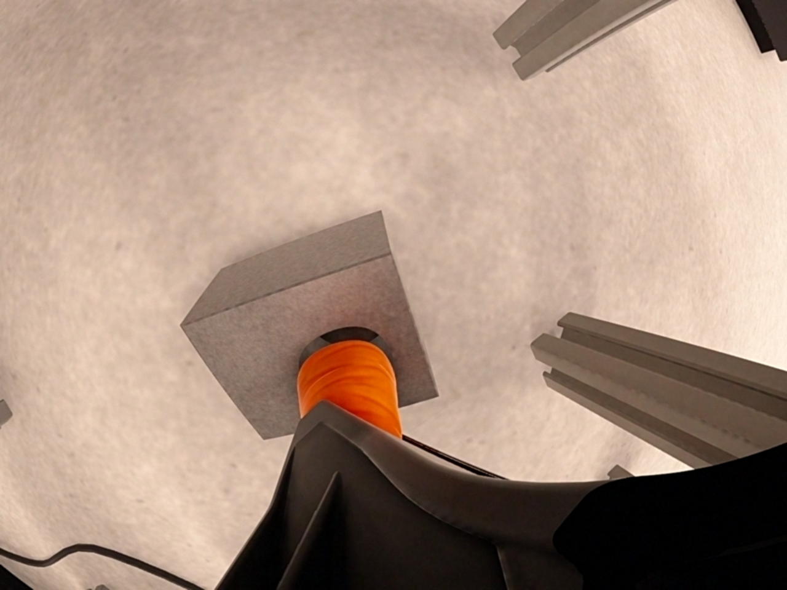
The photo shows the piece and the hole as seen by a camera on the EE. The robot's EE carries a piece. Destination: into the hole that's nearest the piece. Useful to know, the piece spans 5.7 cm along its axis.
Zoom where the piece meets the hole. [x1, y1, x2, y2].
[230, 300, 430, 500]
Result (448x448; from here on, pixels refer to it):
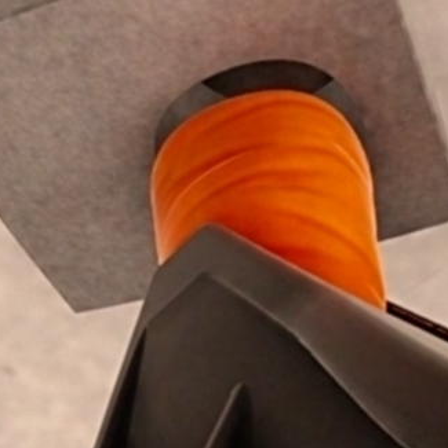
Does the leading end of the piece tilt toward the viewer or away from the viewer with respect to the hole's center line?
Away
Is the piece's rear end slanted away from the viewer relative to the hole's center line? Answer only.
No
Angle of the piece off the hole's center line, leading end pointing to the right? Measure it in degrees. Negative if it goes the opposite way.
-3
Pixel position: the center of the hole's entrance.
(261, 149)
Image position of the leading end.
(260, 176)
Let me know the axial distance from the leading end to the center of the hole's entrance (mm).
6
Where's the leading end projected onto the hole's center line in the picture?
(260, 175)
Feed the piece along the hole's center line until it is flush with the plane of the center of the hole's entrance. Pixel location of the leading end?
(261, 151)
